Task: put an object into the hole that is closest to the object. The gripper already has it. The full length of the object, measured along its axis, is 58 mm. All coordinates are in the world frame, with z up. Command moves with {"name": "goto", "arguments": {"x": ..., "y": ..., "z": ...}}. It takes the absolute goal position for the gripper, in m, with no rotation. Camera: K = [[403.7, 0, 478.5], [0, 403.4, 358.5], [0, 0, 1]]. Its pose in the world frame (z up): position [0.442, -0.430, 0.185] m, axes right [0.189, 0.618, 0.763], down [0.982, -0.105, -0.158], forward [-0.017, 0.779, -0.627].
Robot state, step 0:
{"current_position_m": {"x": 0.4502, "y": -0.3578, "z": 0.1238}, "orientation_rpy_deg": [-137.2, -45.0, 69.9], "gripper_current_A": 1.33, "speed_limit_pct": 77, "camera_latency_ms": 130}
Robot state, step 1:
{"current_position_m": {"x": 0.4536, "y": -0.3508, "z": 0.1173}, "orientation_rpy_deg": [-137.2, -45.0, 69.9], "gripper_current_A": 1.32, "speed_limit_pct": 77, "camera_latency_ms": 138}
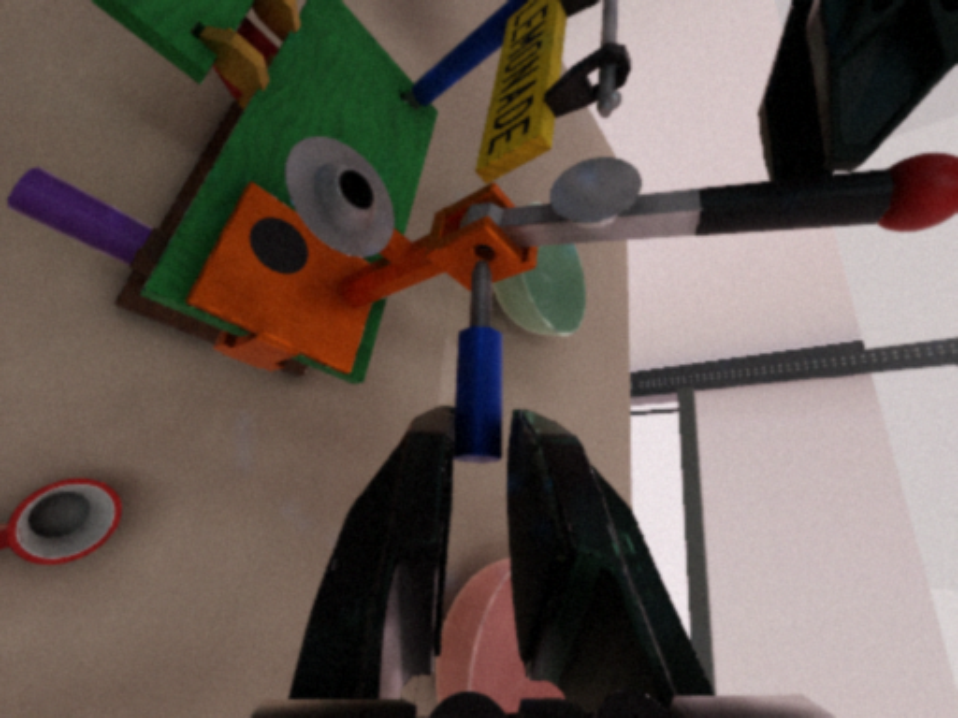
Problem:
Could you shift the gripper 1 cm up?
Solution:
{"name": "goto", "arguments": {"x": 0.4536, "y": -0.3508, "z": 0.1273}}
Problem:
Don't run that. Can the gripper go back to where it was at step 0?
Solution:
{"name": "goto", "arguments": {"x": 0.4502, "y": -0.3578, "z": 0.1238}}
